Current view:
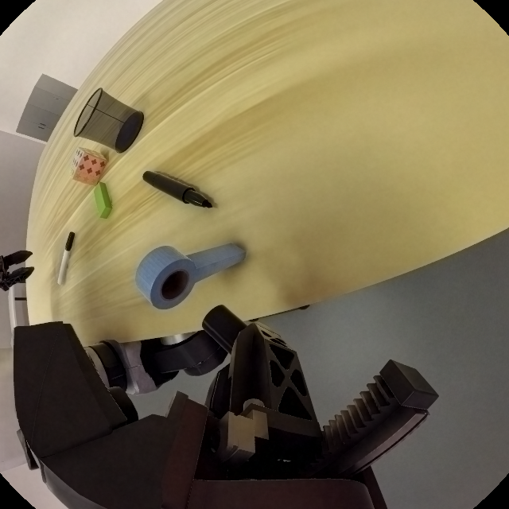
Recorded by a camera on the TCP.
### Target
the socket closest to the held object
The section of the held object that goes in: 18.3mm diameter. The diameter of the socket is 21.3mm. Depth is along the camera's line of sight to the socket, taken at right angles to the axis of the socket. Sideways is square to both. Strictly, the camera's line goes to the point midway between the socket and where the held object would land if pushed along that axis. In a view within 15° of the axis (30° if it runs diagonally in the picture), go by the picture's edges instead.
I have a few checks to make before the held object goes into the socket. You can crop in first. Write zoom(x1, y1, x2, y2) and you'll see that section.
zoom(130, 230, 260, 360)
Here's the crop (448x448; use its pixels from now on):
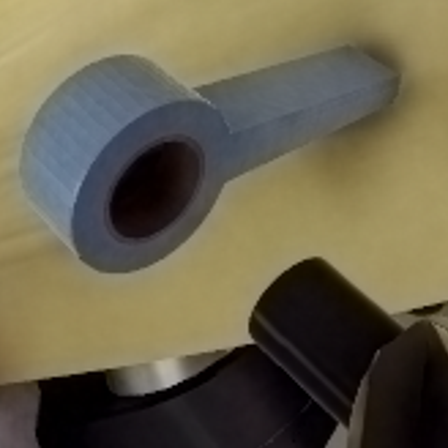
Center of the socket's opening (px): [156, 191]
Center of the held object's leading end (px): [288, 298]
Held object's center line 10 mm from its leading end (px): [329, 336]
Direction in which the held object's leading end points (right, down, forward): [-0.74, -0.50, 0.45]
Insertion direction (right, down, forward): [-0.78, -0.45, 0.43]
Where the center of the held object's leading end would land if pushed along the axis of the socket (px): [162, 192]
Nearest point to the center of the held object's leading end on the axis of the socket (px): [282, 298]
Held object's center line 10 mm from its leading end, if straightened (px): [332, 333]

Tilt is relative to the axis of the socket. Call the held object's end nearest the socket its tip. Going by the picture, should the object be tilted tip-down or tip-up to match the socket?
tip-down

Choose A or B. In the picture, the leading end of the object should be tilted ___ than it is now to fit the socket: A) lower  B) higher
A

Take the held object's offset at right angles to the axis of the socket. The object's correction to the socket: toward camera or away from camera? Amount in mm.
Toward camera, 1.7 mm.

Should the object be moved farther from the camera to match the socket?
No
